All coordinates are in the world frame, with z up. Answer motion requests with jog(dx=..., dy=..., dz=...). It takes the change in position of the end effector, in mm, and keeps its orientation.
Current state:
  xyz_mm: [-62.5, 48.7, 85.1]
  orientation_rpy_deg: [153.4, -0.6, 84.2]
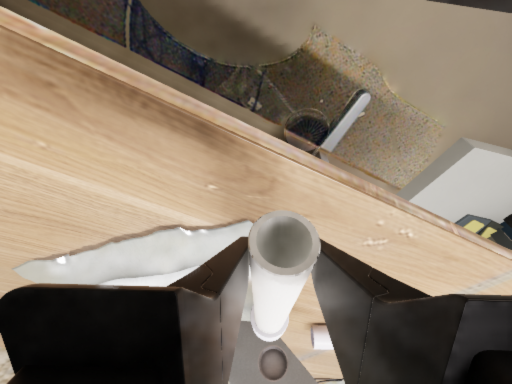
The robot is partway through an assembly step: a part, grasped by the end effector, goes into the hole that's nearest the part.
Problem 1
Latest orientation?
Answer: [153.4, -0.6, 84.2]
